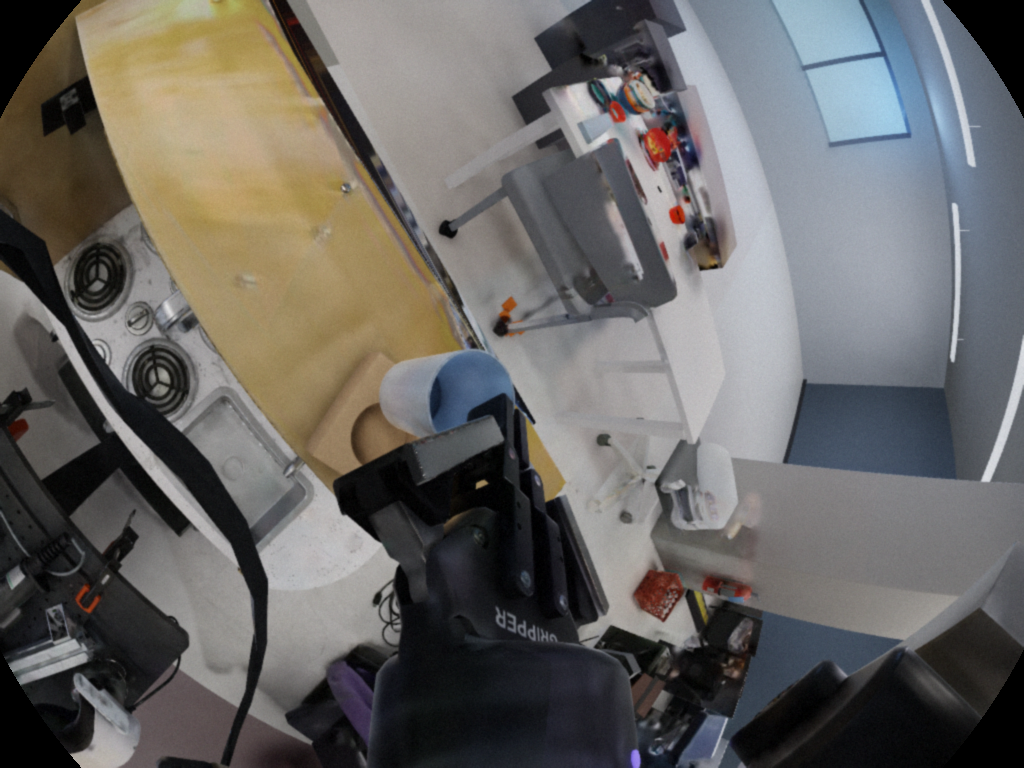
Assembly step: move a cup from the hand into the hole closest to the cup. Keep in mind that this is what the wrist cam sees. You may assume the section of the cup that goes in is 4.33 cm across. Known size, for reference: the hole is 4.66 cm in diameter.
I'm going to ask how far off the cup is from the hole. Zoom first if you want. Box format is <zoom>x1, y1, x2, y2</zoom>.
<zoom>280, 260, 520, 500</zoom>
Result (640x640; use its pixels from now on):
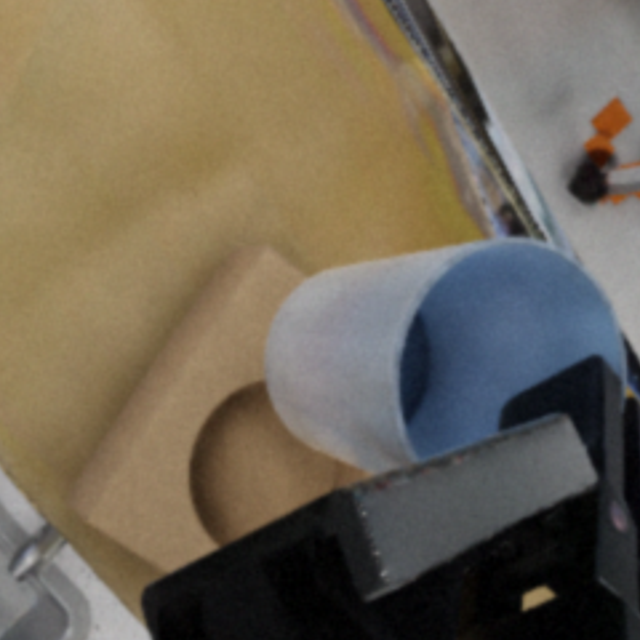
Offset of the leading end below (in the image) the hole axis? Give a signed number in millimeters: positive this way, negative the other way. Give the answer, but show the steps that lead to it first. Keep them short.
Leading end at x=349, y=361, hole at x=278, y=473
Gap along the axis ≈ 28.6 mm
Pushed straight in, it lands at x=299, y=355
Its miss has a component of 120.3 px up in the image
Scale that way ≈ 4.11 px/mm
Offset = 120.3 / 4.11 = 29.3 mm
=> -29.3
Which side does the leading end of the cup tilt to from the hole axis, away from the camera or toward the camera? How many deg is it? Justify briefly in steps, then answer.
If it were straight, the cup would be seen about 26° from end-on
It's seen about 26° from end-on
Its tail end leans 26 - 26 = 0°
=> 0°
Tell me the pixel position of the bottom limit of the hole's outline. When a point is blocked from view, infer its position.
x=258, y=566
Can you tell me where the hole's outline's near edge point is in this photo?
x=191, y=453
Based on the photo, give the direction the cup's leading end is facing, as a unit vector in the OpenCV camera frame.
[-0.65, -0.02, 0.76]
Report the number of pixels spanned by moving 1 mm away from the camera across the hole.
3.7
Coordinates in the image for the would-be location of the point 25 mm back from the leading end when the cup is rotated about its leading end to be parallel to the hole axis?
x=403, y=368
